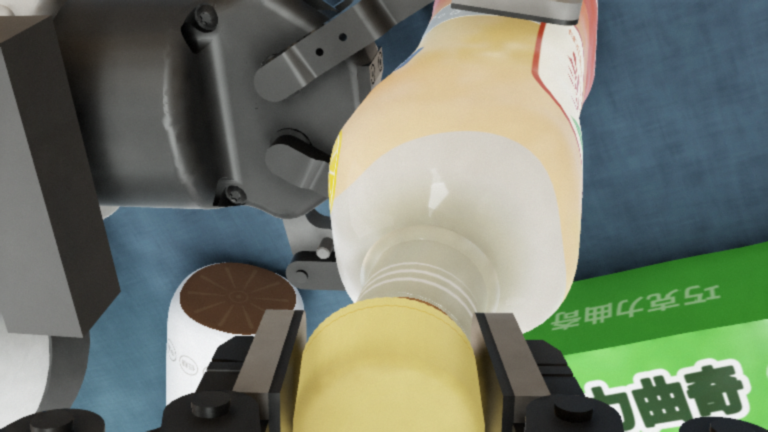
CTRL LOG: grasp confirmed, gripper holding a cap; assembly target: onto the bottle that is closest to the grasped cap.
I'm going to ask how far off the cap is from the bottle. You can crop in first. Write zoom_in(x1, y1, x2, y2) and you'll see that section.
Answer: zoom_in(210, 112, 530, 432)
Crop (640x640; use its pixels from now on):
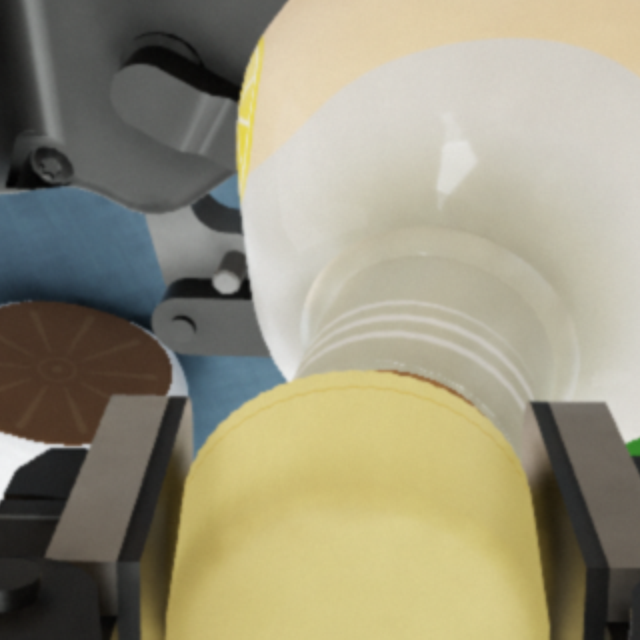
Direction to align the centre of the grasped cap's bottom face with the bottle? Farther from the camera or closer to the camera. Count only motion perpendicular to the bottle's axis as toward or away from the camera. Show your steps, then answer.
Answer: Leading end at (356,520), bottle at (397,467)
Gap along the axis ≈ 17.4 mm
Pushed straight on, it lands at (397,405)
Its miss has a component of 58.8 px closer to the camera
Scale that way ≈ 8.15 px/mm
Offset = 58.8 / 8.15 = 7.2 mm
So: Farther
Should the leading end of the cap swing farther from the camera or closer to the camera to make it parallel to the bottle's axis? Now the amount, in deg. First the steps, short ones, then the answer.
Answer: If it were straight, the cap would be seen about 42° from end-on
It's seen about 35° from end-on
Its tail end leans 42 - 35 = 7° closer to the camera, so its leading end points farther from the camera
So: 7° closer
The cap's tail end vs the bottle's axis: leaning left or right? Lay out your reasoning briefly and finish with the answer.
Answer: Leading end at (356,520)
10 mm back along its center line: (356,592)
If it were straight, that would be at (329,597)
The difference has a component of 24.2 px right
At about 12.19 px/mm, that's 24.2 / 12.19 = 2.0 mm
Its tail end leans asin(2.0 / 10) = 12° that way, so its leading end points left
So: Right
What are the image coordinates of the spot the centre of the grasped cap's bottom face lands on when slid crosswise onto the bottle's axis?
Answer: (357,586)
